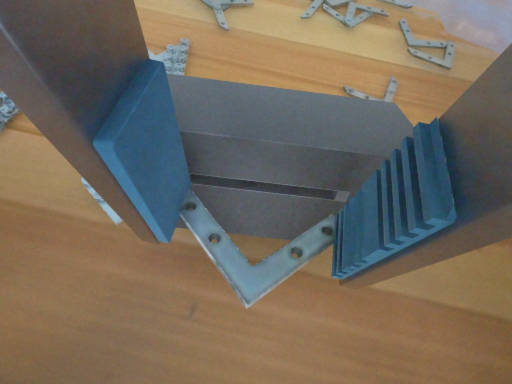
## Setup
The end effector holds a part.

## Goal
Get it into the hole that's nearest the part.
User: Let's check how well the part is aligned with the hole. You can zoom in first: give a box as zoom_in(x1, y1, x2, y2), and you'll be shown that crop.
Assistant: zoom_in(80, 94, 370, 384)
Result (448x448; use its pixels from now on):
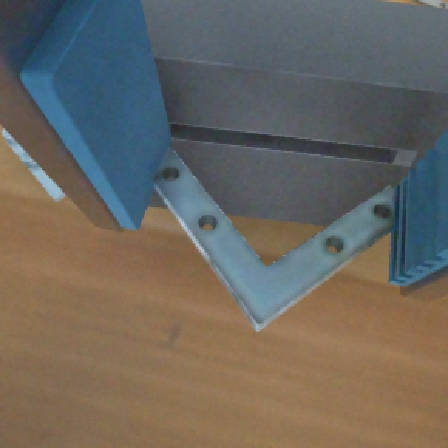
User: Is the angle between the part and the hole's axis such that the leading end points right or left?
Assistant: right
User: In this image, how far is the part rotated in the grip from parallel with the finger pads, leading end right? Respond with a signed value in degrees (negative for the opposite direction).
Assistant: -2.9
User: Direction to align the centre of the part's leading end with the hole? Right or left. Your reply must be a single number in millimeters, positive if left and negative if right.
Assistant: -0.3
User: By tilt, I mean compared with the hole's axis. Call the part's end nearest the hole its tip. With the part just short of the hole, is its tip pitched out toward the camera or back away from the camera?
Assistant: Out toward the camera
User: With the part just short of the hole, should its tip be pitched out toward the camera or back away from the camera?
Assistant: Back away from the camera
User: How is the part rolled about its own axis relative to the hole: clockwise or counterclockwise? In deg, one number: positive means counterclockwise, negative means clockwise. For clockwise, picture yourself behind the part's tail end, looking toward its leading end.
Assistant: -2.1
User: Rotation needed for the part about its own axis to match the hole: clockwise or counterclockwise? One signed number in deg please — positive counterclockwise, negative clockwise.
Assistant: 2.1
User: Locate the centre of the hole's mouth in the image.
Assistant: [282, 143]
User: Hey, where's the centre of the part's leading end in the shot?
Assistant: [279, 168]
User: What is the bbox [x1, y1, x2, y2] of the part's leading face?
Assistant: [165, 144, 394, 191]
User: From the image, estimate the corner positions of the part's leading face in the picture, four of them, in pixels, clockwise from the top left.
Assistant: [165, 144], [394, 185], [391, 191], [165, 150]
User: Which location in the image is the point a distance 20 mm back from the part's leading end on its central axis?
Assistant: [269, 247]
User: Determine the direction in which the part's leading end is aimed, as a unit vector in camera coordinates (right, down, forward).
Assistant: [0.11, -0.71, 0.70]
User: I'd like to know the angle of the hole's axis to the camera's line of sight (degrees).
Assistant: 41.2
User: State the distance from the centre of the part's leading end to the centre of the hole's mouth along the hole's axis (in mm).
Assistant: 7.9
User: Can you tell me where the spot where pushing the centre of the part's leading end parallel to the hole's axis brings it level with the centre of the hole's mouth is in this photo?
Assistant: [281, 144]
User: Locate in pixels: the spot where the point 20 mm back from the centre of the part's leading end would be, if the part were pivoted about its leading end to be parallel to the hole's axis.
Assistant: [275, 244]
